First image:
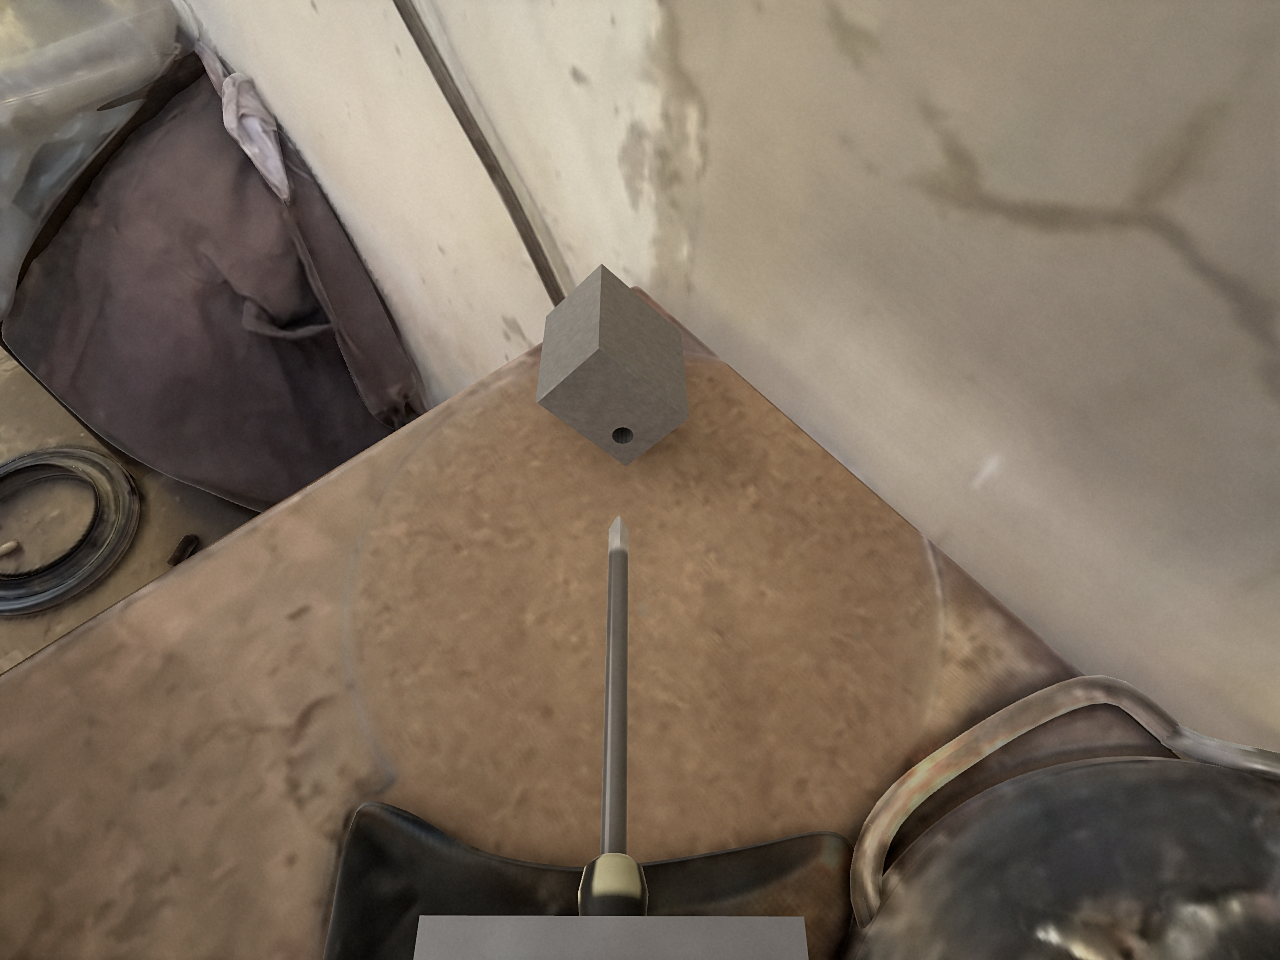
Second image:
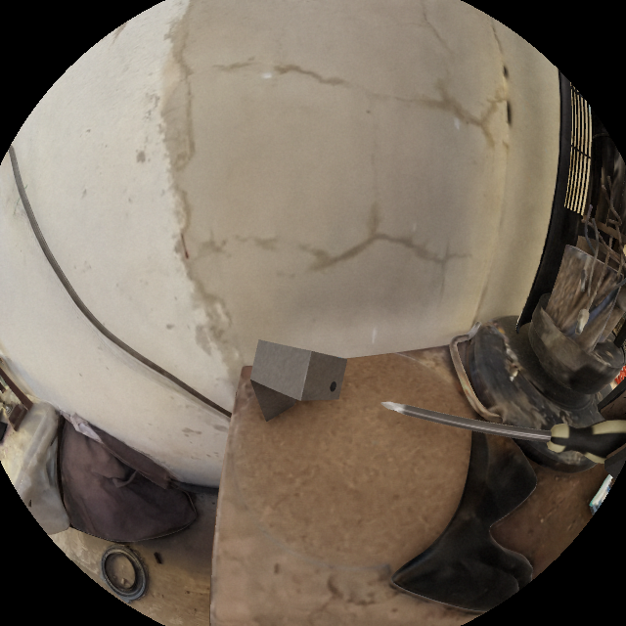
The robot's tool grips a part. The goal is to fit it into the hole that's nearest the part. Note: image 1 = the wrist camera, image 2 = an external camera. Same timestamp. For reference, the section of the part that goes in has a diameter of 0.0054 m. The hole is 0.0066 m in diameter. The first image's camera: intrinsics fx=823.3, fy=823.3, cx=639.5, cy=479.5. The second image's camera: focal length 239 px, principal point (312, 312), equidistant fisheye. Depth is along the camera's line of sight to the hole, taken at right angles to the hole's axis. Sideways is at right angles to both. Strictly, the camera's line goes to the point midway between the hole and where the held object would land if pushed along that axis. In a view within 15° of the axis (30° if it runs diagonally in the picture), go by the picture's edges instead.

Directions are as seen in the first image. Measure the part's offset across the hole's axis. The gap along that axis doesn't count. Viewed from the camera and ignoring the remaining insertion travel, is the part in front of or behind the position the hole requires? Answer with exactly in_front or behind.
behind
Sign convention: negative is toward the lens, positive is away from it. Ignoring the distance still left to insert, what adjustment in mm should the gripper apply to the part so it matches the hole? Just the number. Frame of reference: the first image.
-1.7
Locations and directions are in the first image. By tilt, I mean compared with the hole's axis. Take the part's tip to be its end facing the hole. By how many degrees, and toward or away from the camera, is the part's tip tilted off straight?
2 degrees, toward the camera.
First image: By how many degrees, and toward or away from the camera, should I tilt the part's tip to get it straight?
2 degrees, away from the camera.
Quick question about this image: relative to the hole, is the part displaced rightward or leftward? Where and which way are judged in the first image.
It's displaced leftward.
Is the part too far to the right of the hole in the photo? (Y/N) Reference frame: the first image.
N
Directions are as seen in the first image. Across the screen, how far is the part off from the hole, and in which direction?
1.0 mm to the left
